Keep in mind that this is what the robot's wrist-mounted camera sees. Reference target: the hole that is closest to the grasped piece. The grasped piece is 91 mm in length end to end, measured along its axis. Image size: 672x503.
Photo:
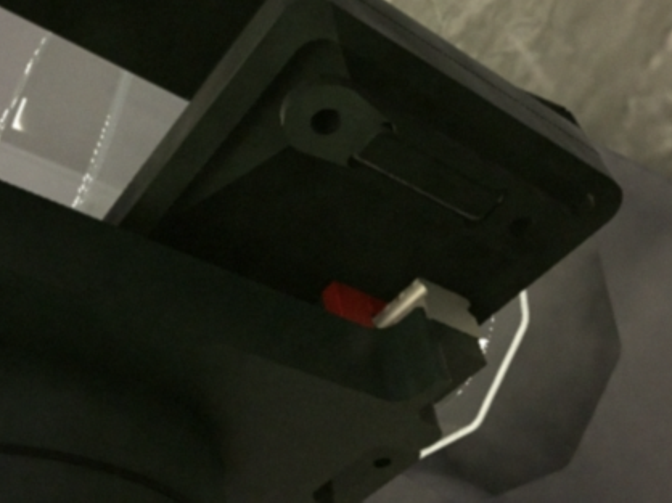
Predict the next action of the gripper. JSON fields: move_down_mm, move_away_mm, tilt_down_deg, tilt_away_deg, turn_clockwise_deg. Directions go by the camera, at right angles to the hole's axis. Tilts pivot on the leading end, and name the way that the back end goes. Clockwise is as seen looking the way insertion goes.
{"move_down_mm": 0.0, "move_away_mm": -0.7, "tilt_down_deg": 1, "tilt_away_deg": -10, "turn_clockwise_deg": 0}
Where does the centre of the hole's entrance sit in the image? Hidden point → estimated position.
x=466, y=337
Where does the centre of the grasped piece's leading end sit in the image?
x=417, y=318
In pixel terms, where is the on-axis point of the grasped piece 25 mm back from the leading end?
x=329, y=283
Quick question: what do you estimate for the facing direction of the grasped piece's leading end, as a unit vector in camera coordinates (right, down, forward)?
[0.80, 0.36, 0.48]
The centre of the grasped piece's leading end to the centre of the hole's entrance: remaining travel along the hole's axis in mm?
18.1 mm
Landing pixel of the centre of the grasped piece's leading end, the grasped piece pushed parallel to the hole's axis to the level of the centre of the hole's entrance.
x=464, y=336
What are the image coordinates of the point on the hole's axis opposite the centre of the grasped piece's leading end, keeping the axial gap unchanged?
x=419, y=319
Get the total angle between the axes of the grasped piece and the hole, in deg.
10°
